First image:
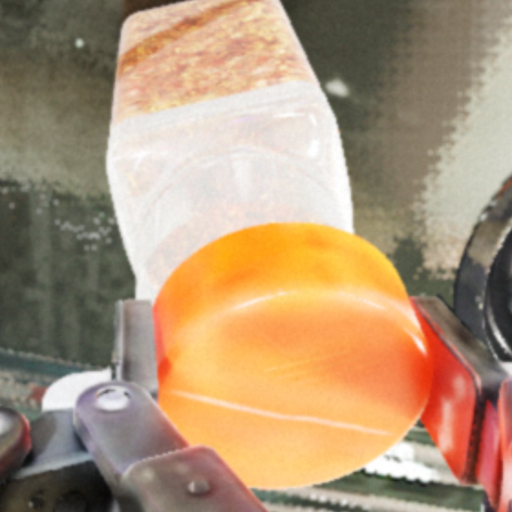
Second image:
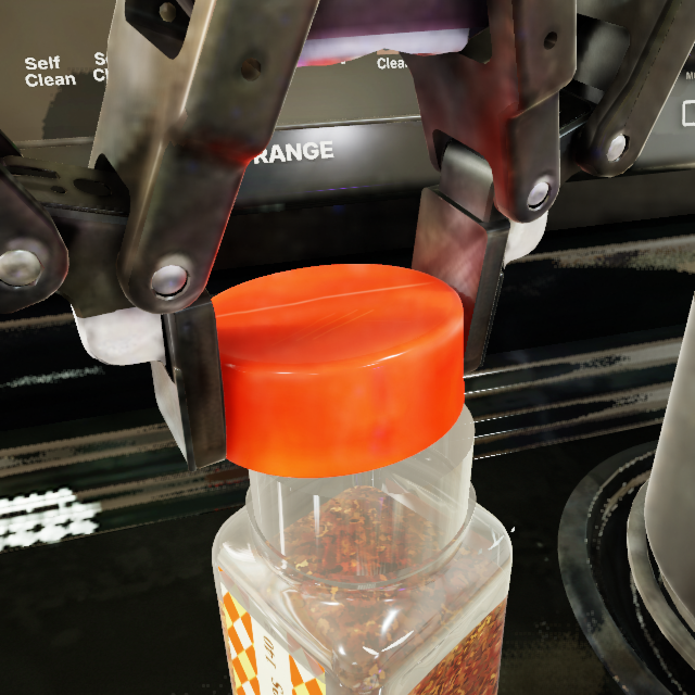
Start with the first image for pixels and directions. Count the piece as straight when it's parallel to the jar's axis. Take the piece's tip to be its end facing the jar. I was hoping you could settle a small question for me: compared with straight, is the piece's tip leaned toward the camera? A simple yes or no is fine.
Yes

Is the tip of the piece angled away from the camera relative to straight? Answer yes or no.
no

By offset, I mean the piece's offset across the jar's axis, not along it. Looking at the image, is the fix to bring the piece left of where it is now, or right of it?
The fix is to bring it left.

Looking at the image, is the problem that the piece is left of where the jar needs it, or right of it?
It's right of it.

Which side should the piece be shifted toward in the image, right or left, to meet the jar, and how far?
Left, 4.7 mm

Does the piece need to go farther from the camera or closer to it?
Closer to the camera, by 3.1 mm.
